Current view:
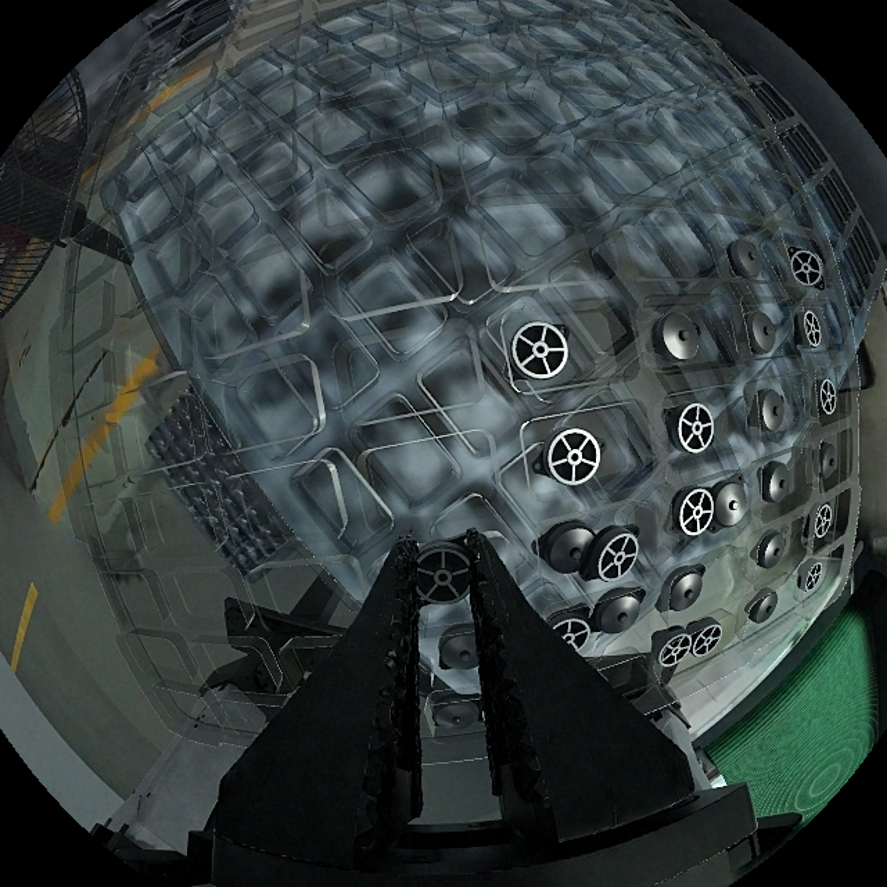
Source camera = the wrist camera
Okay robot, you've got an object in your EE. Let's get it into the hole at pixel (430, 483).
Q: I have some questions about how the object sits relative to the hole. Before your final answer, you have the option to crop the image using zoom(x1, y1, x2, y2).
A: zoom(250, 380, 630, 760)
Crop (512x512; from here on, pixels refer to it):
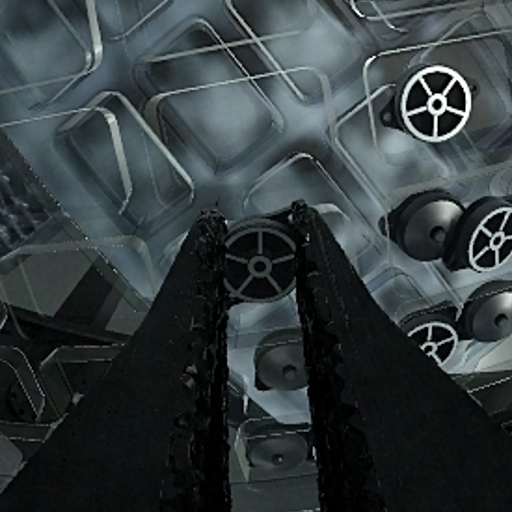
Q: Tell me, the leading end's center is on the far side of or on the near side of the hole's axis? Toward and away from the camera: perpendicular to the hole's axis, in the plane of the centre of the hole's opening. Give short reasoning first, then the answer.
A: Leading end at [260, 255], hole at [242, 140]
Gap along the axis ≈ 4.4 mm
Pushed straight in, it lands at [260, 247]
Its miss has a component of 106.4 px to the far side
Scale that way ≈ 4.28 px/mm
Offset = 106.4 / 4.28 = 24.9 mm
=> Far side
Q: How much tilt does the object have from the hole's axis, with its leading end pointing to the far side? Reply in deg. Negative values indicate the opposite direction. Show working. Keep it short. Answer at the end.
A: Leading end at [260, 255]
10 mm back along its center line: [259, 272]
If it were straight, that would be at [259, 275]
The difference has a component of 2.8 px to the near side
At about 4.35 px/mm, that's 2.8 / 4.35 = 0.6 mm
Its tail end leans asin(0.6 / 10) = 3° that way, so its leading end points to the far side
=> 3
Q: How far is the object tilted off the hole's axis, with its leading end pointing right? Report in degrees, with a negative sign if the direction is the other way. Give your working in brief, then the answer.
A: Leading end at [260, 255]
10 mm back along its center line: [259, 272]
If it were straight, that would be at [259, 275]
The difference has a component of 0.3 px left
At about 4.99 px/mm, that's 0.3 / 4.99 = 0.1 mm
Its tail end leans asin(0.1 / 10) = 1° that way, so its leading end points right
=> 1
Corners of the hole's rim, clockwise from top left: [137, 97], [328, 61], [347, 180], [163, 212]
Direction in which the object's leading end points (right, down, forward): [0.00, -0.02, 1.00]
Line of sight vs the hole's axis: 12 degrees
